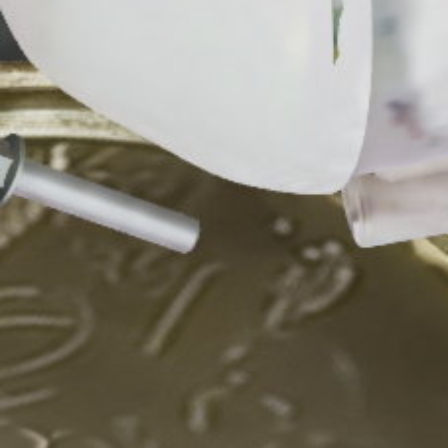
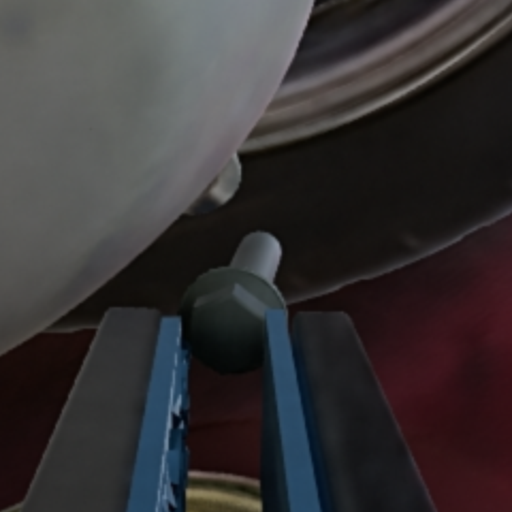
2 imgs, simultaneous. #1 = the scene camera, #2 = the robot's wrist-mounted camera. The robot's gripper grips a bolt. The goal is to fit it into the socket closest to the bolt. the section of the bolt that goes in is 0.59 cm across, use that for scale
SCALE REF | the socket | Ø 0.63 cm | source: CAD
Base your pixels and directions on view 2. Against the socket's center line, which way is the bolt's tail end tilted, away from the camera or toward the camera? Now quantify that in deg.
toward, 32 deg

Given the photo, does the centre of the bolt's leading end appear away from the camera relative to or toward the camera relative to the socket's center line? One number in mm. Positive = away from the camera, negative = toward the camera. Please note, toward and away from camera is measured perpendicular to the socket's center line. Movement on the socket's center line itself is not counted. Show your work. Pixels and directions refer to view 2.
View 2: leading end at (260, 250), socket at (197, 180)
View 1: leading end at (191, 236), socket at (352, 203)
Let g be the gap along the axis, d the offset away from view 2's camera, and s the offset to the right in view 2
s ≈ 5.9 mm
In view 2 it looks 12.1 mm out along the axis: 0.61 g + 0.79 d - 0.02 s = 12.1
In view 1 it looks 26.2 mm out along the axis: 0.98 g + 0.16 d - 0.13 s = 26.2
Solving: g = 28.6 mm, d = -6.6 mm
Answer: -6.6

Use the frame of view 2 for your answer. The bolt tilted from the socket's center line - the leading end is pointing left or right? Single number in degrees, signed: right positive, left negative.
10

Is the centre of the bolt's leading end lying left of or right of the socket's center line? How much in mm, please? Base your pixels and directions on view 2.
right, 5.9 mm
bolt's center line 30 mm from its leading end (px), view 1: (28, 179)
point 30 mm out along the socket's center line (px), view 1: (174, 236)
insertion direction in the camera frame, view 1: [0.97, -0.19, 0.15]
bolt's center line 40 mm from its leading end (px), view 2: (226, 336)
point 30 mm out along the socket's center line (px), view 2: (233, 301)
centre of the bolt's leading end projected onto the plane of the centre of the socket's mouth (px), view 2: (221, 138)
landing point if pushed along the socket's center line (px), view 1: (363, 203)

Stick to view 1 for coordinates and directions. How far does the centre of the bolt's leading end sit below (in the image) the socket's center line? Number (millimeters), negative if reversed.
0.5
